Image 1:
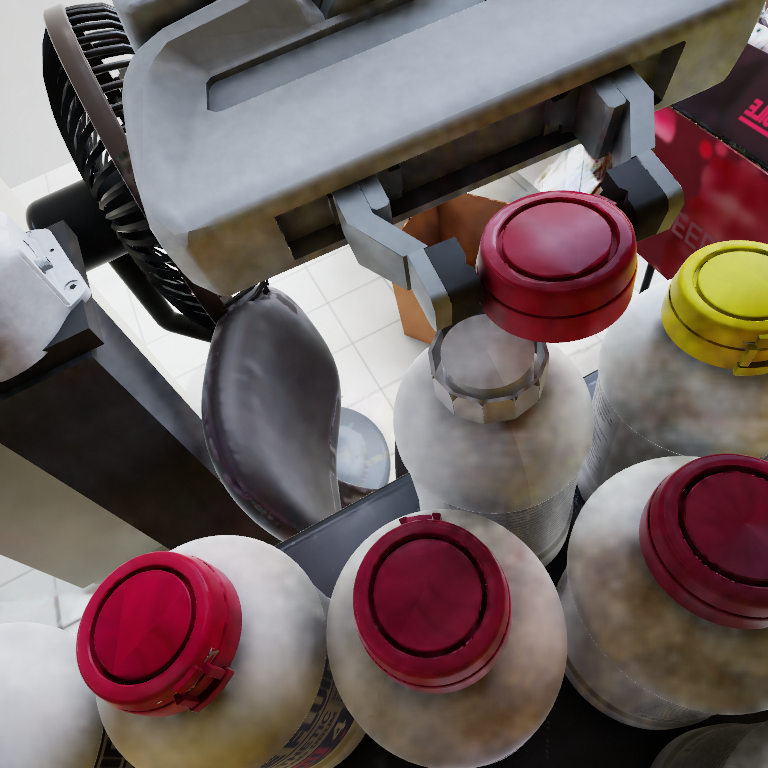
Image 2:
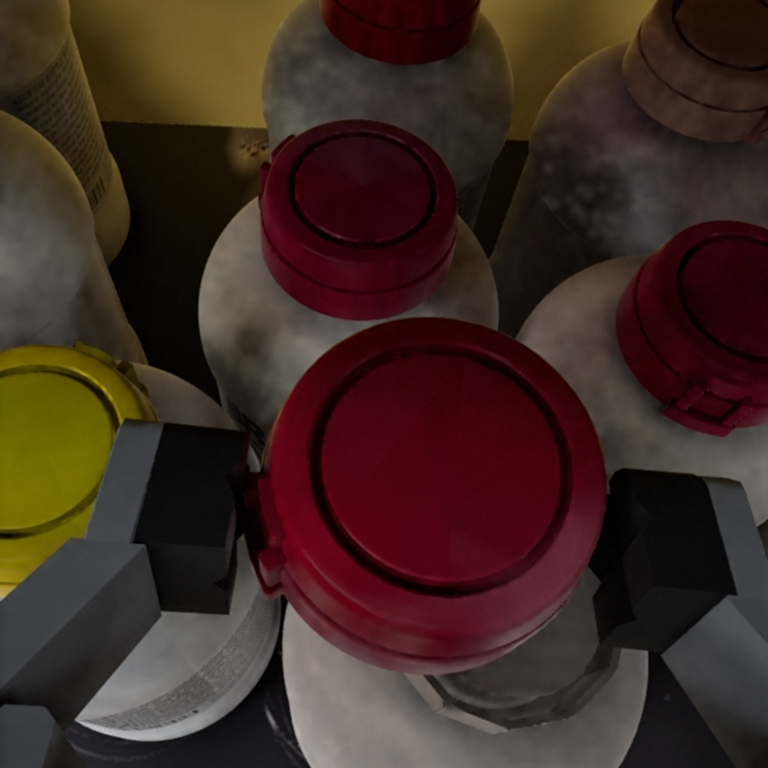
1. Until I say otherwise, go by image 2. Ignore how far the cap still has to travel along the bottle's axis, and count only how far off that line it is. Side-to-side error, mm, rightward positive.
-20.1 mm

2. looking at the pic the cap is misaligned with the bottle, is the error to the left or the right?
to the left

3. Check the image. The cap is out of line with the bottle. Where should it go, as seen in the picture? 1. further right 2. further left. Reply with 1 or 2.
1

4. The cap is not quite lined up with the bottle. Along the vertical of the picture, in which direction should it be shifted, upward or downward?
Downward

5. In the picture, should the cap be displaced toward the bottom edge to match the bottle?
Yes

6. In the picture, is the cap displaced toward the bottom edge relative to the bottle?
No
